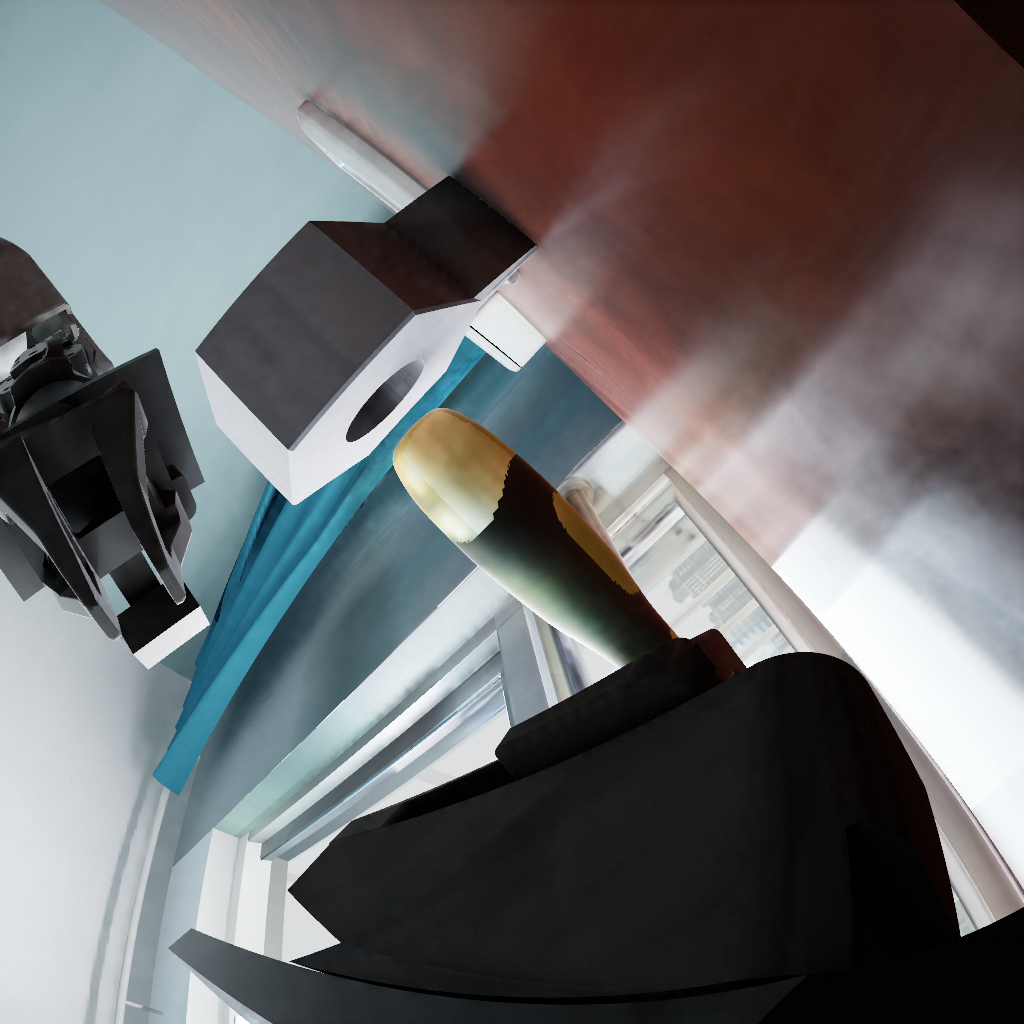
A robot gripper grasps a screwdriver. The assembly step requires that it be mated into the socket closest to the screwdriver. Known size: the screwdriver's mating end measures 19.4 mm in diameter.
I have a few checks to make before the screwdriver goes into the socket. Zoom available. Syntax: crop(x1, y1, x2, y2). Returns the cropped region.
crop(300, 280, 720, 700)
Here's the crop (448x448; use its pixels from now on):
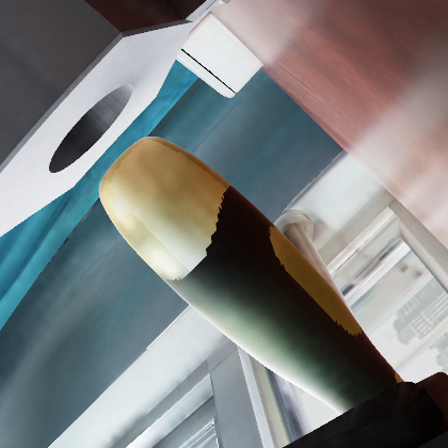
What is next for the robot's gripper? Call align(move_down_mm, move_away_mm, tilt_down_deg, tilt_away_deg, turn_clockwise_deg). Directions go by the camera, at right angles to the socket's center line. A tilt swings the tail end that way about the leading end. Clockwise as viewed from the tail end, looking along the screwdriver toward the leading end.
align(-0.4, -3.7, 0, -1, 0)
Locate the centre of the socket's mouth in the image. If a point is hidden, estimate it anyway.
[91, 129]
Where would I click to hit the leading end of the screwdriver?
[118, 158]
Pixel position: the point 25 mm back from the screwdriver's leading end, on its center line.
[221, 254]
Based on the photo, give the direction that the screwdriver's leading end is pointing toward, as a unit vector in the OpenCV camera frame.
[-0.73, -0.68, -0.10]
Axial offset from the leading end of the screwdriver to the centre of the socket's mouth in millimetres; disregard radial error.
6.3 mm
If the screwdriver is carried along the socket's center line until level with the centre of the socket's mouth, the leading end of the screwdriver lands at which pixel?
[93, 134]
